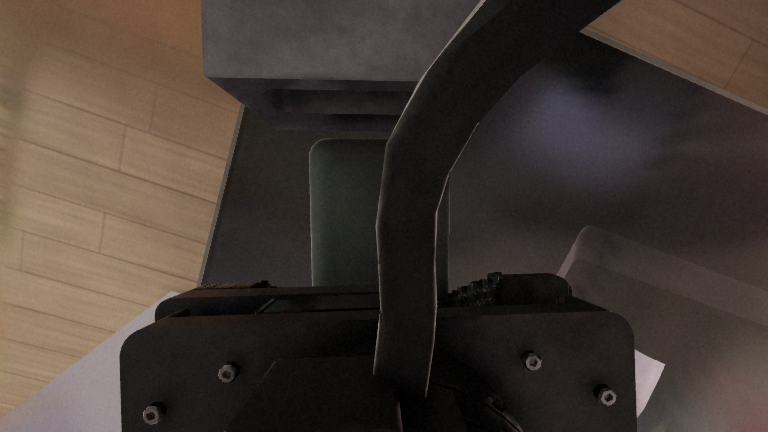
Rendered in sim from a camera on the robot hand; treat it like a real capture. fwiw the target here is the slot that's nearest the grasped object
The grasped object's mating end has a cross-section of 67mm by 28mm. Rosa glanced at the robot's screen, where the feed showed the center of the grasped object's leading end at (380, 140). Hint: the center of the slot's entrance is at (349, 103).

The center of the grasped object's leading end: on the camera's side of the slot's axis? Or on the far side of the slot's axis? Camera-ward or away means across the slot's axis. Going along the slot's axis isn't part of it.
far side
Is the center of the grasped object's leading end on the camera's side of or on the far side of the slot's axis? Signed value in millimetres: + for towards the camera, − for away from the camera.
-15.0
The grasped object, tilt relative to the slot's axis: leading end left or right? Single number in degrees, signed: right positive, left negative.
0
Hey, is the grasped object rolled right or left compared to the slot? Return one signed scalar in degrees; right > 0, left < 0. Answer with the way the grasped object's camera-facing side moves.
-1
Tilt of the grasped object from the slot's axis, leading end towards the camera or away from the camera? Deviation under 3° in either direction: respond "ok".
ok
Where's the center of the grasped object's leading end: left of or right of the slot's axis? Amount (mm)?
right, 14.0 mm
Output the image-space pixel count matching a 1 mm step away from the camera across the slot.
0.8
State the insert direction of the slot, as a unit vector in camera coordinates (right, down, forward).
[0.00, -1.00, -0.06]
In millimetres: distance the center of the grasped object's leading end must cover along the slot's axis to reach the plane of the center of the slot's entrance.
12.5 mm
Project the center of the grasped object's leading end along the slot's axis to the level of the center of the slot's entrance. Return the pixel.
(380, 114)
